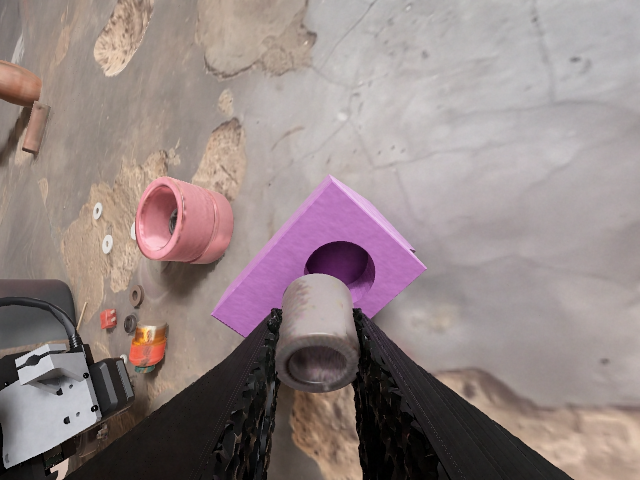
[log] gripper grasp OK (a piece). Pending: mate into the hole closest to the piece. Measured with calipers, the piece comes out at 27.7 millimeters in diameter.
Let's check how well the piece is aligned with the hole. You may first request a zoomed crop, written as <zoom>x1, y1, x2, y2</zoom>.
<zoom>230, 210, 420, 400</zoom>
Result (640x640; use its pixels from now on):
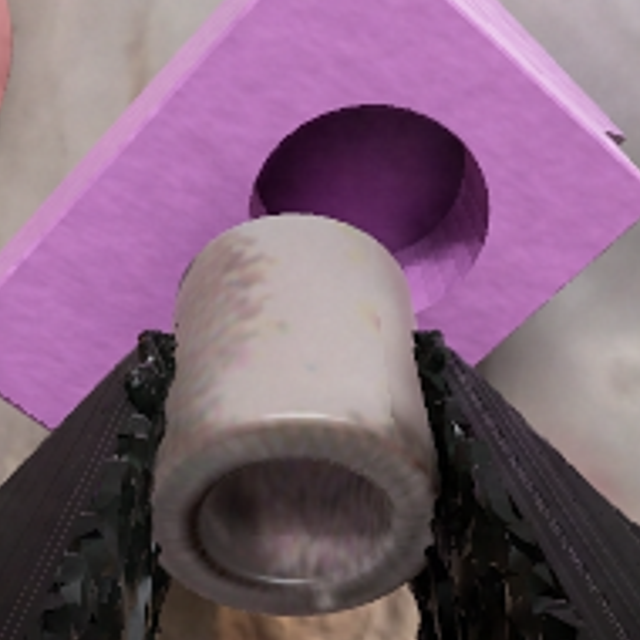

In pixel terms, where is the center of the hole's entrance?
[369, 218]

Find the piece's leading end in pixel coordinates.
[293, 306]

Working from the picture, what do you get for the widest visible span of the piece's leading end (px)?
234

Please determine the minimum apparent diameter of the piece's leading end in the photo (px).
180

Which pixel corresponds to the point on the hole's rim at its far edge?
[377, 322]

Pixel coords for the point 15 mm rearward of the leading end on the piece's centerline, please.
[294, 404]

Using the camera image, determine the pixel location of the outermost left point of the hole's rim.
[248, 230]

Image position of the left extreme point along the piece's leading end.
[177, 316]

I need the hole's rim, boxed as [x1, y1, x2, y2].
[248, 104, 489, 322]

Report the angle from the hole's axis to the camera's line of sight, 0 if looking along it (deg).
27

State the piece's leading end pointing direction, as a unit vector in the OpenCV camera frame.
[-0.01, -0.48, 0.88]

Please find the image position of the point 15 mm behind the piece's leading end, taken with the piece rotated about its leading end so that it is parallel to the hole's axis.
[294, 386]

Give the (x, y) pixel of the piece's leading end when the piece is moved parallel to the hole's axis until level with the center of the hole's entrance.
[292, 246]

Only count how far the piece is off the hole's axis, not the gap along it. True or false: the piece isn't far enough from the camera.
False

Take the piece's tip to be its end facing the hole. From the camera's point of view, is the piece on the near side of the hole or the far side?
The far side.

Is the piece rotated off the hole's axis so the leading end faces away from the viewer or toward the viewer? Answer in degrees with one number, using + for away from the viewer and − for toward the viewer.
-9

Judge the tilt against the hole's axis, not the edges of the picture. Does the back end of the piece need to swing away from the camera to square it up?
No

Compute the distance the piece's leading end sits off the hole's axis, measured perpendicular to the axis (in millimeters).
10.9

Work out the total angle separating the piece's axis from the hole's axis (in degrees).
9
